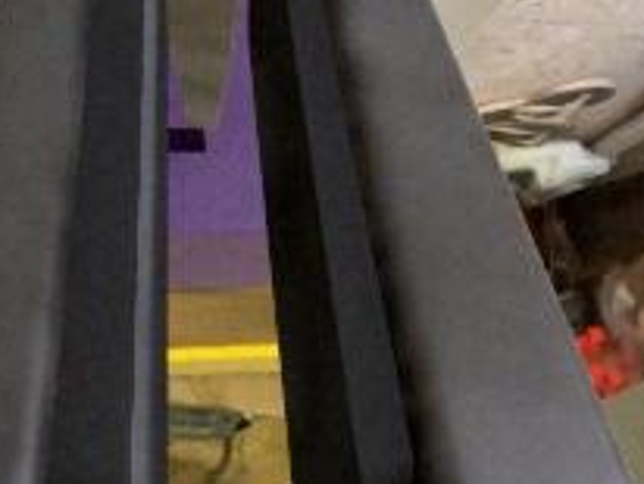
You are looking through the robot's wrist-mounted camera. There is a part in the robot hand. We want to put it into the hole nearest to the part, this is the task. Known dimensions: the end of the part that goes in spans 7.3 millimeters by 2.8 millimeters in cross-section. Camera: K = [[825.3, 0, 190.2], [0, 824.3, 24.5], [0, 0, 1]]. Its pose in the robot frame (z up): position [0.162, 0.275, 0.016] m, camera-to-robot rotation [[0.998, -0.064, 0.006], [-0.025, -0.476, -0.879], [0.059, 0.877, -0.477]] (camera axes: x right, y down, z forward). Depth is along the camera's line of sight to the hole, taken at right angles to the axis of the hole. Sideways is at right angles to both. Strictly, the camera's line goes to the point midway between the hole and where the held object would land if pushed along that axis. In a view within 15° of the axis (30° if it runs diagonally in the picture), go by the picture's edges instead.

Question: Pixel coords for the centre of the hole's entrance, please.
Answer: (182, 140)
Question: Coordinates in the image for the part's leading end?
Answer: (202, 122)
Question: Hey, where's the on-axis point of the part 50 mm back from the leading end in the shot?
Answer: (203, 64)
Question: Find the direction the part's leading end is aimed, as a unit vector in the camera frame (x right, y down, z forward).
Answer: [0.01, 0.28, 0.96]
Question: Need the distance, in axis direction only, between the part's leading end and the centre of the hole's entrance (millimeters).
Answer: 10.8 mm
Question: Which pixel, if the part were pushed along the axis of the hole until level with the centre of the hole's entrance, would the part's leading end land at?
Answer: (191, 141)
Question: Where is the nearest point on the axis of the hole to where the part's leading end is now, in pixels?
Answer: (192, 120)
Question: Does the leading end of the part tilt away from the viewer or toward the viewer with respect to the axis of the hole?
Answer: away
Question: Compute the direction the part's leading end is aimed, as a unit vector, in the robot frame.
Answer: [0.00, -0.98, -0.21]
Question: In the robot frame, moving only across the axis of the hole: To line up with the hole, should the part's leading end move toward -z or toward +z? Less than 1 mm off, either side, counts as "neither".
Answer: neither
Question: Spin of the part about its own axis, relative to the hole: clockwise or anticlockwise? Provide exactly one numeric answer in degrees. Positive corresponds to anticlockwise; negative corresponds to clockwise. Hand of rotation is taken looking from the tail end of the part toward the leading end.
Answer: -11
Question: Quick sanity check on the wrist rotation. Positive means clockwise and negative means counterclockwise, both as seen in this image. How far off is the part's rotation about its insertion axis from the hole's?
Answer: 11°
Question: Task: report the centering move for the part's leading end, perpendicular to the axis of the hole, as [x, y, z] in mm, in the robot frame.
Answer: [-2.0, 0.5, -0.3]
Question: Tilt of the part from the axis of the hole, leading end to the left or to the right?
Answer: right
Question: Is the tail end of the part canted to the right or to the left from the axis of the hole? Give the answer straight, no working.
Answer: left
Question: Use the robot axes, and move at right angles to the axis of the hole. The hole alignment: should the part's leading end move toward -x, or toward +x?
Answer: -x
